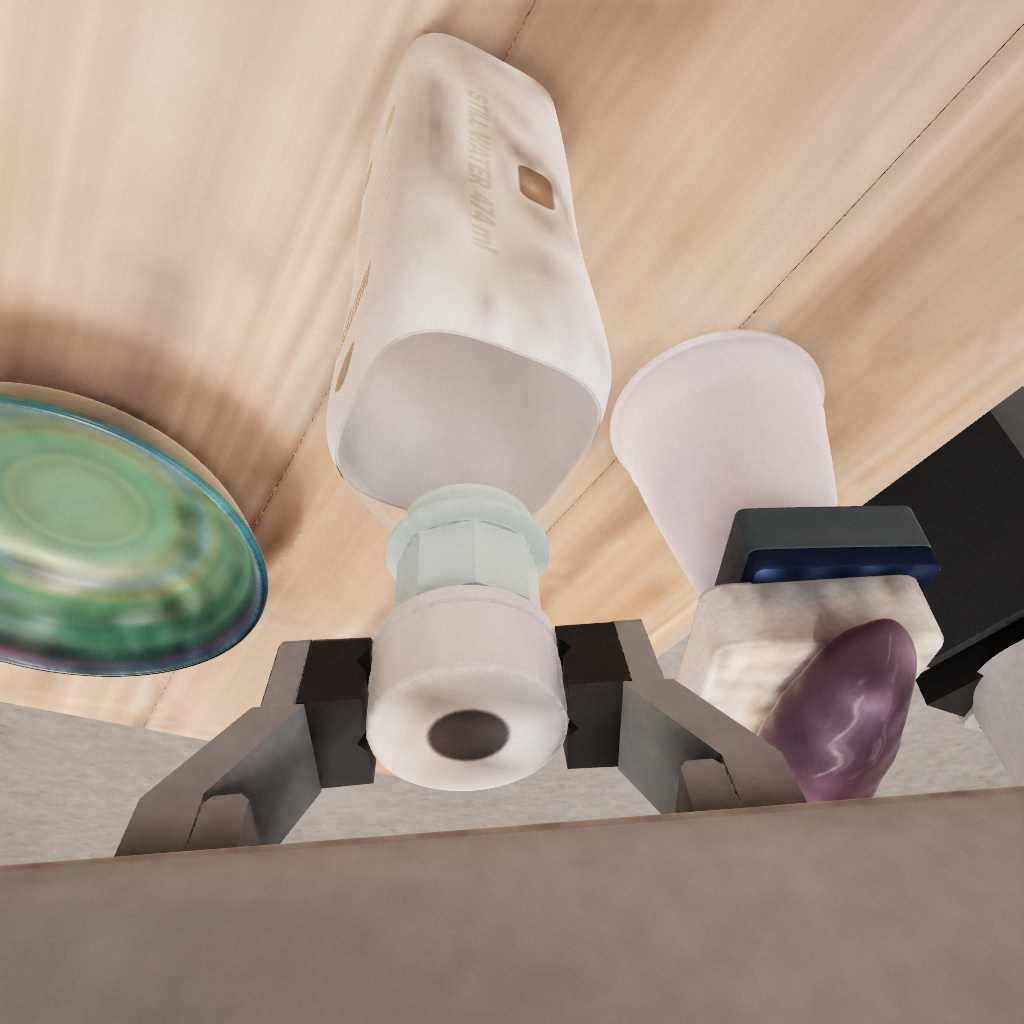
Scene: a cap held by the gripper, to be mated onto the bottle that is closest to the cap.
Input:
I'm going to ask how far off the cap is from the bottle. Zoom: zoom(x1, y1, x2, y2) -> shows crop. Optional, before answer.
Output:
zoom(330, 560, 590, 820)
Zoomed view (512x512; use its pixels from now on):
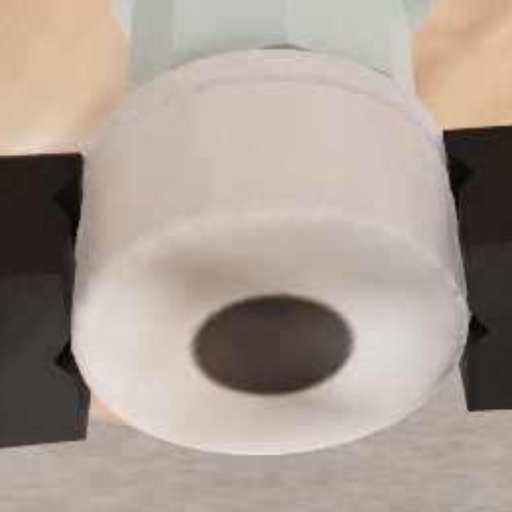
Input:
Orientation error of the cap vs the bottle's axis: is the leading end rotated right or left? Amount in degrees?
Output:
Left, 1.3°
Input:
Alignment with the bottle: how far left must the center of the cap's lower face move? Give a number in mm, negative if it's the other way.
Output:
-1
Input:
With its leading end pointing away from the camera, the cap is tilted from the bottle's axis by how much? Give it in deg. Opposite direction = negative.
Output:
10.4
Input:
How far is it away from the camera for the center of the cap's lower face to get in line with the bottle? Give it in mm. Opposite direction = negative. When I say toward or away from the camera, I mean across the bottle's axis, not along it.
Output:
0
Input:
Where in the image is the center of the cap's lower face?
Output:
[266, 178]
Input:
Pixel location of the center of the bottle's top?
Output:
[273, 131]
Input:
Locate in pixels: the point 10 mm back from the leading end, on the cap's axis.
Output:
[270, 270]
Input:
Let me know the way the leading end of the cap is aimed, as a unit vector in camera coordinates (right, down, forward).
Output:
[-0.08, -0.61, 0.79]
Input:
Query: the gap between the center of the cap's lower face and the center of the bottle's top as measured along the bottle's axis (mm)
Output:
5 mm
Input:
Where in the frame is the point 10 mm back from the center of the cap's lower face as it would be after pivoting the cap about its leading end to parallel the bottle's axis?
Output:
[267, 283]
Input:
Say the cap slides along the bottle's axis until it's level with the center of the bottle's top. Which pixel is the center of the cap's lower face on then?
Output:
[266, 128]
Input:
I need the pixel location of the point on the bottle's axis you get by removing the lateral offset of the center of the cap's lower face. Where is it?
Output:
[274, 180]
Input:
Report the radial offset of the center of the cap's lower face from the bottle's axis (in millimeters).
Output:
1 mm
